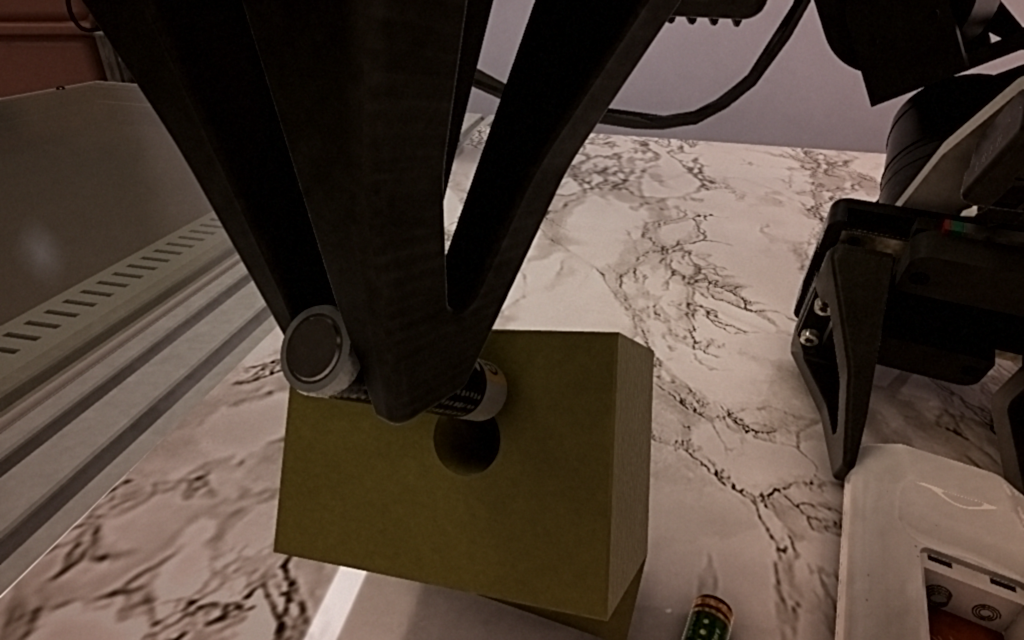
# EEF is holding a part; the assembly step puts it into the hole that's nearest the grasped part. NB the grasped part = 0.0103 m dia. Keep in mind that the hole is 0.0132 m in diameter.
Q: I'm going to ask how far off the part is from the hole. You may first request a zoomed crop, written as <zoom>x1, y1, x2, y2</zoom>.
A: <zoom>320, 280, 580, 540</zoom>
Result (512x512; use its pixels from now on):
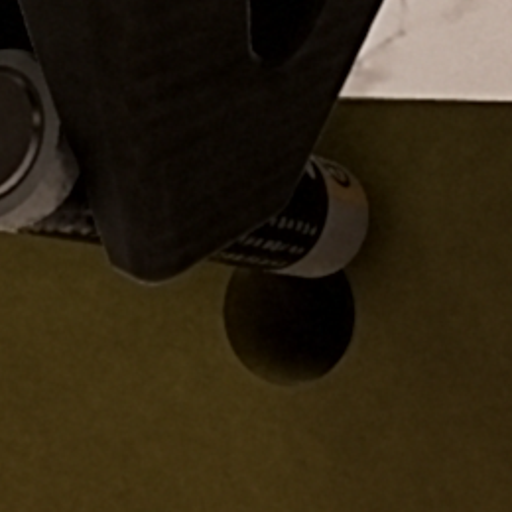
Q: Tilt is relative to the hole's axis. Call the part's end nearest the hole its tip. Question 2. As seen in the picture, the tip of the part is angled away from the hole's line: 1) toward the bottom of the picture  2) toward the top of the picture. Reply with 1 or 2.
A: 1
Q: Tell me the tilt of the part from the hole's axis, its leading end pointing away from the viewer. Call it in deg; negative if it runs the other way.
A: -2
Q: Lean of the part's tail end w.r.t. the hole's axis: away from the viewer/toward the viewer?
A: Away
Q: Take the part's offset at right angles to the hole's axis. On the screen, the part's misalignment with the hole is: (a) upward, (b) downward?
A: (a) upward
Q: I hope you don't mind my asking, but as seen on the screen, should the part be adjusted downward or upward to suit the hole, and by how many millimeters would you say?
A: Downward, 7.9 mm
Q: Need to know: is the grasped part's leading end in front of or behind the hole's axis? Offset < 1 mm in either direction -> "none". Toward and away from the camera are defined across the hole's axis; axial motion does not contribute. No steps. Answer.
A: In front
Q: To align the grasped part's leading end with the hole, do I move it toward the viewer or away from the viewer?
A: Away
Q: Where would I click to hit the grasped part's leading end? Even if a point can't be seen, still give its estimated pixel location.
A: [321, 219]
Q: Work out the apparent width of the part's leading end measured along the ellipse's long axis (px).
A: 116
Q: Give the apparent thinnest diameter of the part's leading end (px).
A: 102
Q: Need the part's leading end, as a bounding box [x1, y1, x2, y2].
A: [271, 162, 374, 278]
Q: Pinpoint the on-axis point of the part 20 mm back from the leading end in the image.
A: [200, 188]
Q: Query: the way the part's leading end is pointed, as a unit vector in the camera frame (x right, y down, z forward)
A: [0.40, 0.22, 0.89]
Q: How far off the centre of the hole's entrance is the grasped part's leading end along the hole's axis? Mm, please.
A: 2.4 mm
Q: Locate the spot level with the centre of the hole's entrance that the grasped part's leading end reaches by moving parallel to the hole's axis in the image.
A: [332, 220]
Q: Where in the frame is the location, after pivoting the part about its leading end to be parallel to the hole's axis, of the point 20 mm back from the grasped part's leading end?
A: [209, 217]
